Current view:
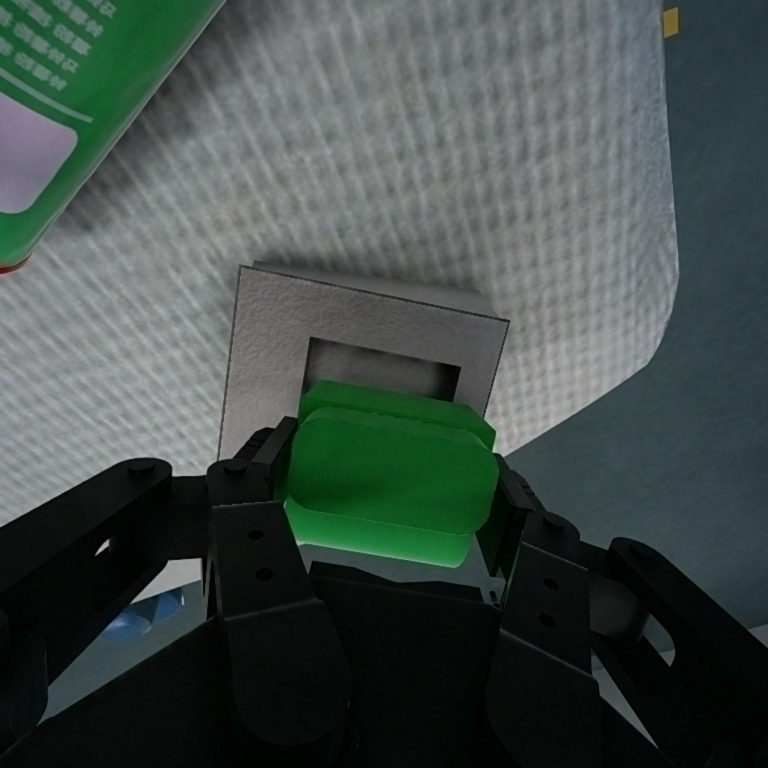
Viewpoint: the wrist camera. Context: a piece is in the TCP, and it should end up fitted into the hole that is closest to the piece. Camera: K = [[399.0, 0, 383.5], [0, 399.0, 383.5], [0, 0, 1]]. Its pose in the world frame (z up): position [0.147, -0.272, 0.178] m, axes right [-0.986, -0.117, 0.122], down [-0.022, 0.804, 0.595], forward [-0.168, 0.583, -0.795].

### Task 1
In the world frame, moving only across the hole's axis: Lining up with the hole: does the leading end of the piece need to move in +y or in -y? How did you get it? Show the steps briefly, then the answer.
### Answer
Move right ≈ -5.3 mm, along [-0.99, -0.07, 0.15]
Move away from the camera ≈ -14.6 mm, along [0.00, 0.92, 0.39]
y: -5.3 × -0.07 + -14.6 × 0.92 = -13.1 mm
=> -y
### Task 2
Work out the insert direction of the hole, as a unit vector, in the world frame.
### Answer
[-0.16, 0.39, -0.91]
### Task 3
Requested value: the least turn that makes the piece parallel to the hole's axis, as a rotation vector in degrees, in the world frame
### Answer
[-4, 0, 1]
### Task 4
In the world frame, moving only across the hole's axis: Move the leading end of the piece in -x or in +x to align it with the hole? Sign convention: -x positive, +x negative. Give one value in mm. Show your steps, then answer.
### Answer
Move right ≈ -5.3 mm, along [-0.99, -0.07, 0.15]
Move away from the camera ≈ -14.6 mm, along [0.00, 0.92, 0.39]
x: -5.3 × -0.99 + -14.6 × 0.0 = 5.2 mm
=> -5.2
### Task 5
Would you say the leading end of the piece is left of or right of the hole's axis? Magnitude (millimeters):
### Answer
5.3 mm right
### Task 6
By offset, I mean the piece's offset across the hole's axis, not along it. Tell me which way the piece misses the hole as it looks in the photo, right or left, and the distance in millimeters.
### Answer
Right, 5.3 millimeters
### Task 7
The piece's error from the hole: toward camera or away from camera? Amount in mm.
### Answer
Away from camera, 14.6 mm.
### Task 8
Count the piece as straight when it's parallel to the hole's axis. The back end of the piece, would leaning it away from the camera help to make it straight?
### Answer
Yes
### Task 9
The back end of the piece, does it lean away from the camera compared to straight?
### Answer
No
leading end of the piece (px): [382, 461]
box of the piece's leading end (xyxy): [299, 378, 470, 538]
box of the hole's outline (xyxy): [288, 336, 461, 498]
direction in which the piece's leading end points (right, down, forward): [-0.01, -0.15, 0.99]
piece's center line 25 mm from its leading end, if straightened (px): [382, 490]
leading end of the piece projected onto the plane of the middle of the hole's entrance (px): [383, 454]
